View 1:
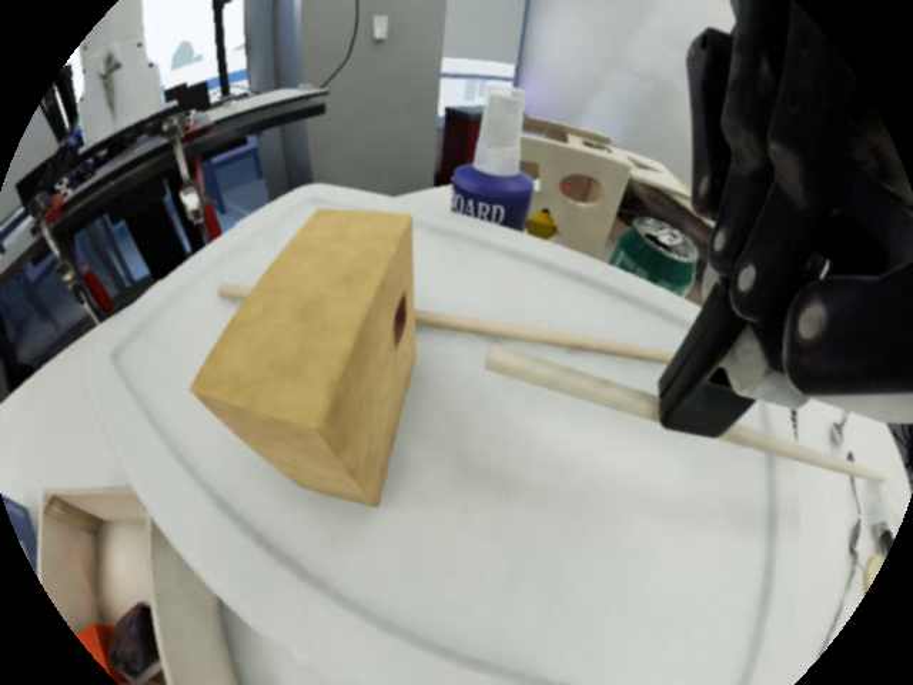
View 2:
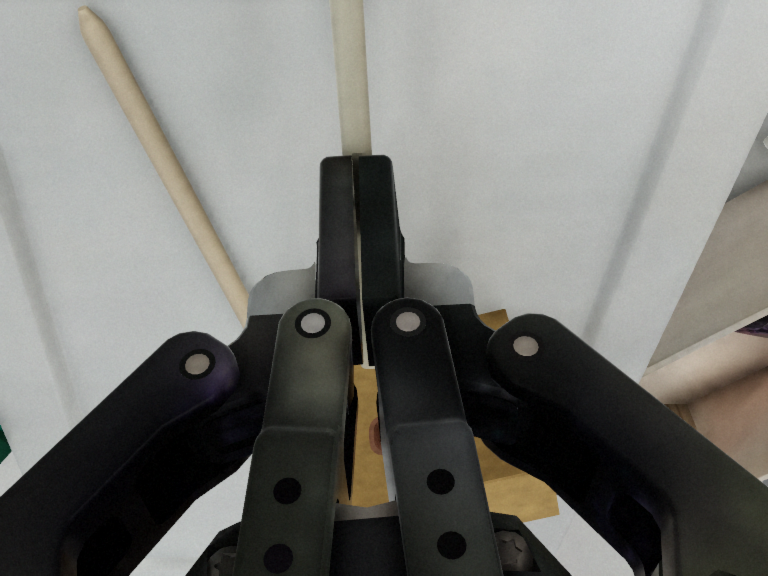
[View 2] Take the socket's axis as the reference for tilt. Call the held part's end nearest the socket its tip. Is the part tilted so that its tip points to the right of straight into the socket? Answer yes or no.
no
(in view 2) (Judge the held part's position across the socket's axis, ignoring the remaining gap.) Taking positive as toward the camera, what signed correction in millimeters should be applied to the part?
+7.5 mm
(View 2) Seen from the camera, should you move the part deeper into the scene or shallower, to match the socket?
Shallower
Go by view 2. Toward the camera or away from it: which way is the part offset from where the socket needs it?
Away
